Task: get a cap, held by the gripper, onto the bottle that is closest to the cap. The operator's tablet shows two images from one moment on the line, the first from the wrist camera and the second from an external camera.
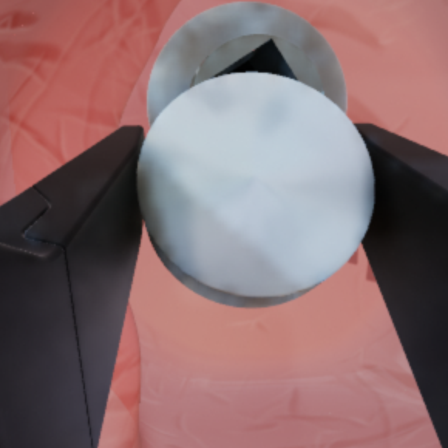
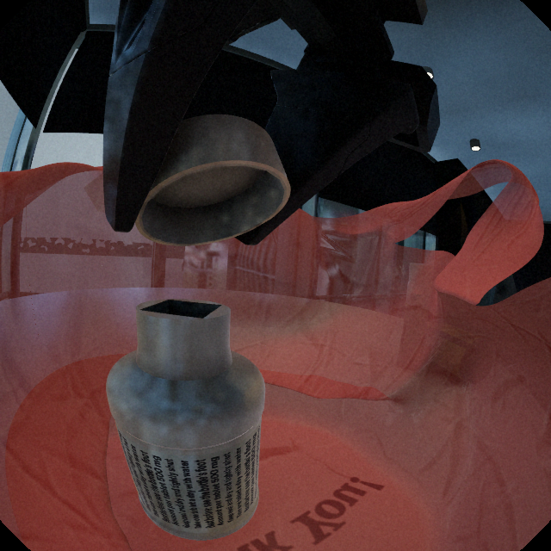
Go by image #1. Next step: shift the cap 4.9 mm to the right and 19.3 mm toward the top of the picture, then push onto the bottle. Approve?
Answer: No. Swing the cap's back end 25° toward the bottom of the picture, pivoting on its leading end. Then make that move, and slide it straight on.
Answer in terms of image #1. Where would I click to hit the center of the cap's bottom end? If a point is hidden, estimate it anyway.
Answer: (247, 200)
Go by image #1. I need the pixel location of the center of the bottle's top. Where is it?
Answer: (257, 100)
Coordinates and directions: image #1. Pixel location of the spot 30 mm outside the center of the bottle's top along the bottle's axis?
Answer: (276, 97)
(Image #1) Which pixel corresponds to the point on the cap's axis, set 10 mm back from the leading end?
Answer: (252, 184)
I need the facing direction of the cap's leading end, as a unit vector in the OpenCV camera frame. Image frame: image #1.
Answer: [0.01, 0.36, 0.93]
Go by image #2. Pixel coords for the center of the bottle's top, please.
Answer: (183, 307)
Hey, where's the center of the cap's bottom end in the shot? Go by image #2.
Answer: (214, 212)
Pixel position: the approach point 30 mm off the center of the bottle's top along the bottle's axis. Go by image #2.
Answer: (187, 213)
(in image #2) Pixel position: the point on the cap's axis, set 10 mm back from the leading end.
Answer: (207, 181)
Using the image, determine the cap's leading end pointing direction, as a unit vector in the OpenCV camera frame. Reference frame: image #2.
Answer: [0.29, 0.94, -0.19]
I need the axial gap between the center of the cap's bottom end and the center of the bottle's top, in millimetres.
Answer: 27.9
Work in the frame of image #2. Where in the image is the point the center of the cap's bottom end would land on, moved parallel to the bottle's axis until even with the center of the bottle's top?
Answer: (209, 323)
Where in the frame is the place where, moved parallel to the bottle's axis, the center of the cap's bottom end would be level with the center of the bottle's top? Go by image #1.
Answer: (236, 182)
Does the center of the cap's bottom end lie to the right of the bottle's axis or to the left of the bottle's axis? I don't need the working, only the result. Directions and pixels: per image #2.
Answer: right
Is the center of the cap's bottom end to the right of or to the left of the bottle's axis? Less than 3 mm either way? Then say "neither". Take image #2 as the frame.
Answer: right
